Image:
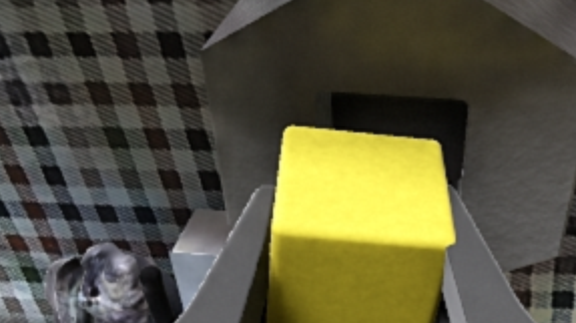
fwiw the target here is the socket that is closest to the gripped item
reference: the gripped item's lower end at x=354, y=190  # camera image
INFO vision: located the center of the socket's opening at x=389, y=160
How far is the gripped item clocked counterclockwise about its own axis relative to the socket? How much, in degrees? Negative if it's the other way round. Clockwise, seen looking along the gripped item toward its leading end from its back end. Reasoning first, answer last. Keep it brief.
Across its leading end, its midline runs from x=280, y=183 to x=427, y=197
Matched to the socket, that would run from x=280, y=191 to x=428, y=189
So it's rolled about 8° clockwise
So: -8
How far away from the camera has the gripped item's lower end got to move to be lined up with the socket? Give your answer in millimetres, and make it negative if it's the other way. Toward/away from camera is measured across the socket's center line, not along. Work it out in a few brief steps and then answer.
Leading end at x=354, y=190, socket at x=389, y=160
Gap along the axis ≈ 18.3 mm
Pushed straight in, it lands at x=369, y=138
Its miss has a component of 16.3 px closer to the camera
Scale that way ≈ 4.08 px/mm
Offset = 16.3 / 4.08 = 4.0 mm
So: +4.0
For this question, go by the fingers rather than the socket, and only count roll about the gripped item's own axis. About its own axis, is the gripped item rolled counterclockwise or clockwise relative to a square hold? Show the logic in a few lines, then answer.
Across its leading end, its midline runs from x=280, y=183 to x=427, y=197
Square in the fingers, that would run from x=280, y=191 to x=428, y=190
So it's rolled about 8° clockwise
So: clockwise
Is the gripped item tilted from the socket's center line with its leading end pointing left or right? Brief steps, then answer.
Leading end at x=354, y=190
20 mm back along its center line: x=353, y=267
If it were straight, that would be at x=334, y=261
The difference has a component of 19.8 px right
At about 6.13 px/mm, that's 19.8 / 6.13 = 3.2 mm
Its back end leans asin(3.2 / 20) = 9° that way, so its leading end points left
So: left
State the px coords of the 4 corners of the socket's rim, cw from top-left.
x=313, y=90, x=469, y=100, x=457, y=224, x=320, y=211
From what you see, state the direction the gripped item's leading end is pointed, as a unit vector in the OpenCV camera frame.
[0.02, -0.66, 0.75]
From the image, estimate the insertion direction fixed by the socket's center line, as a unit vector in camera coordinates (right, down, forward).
[0.18, -0.62, 0.77]
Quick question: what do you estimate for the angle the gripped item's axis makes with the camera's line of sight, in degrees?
39
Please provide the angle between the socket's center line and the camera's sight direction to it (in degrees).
34
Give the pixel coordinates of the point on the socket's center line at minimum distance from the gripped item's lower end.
x=377, y=213
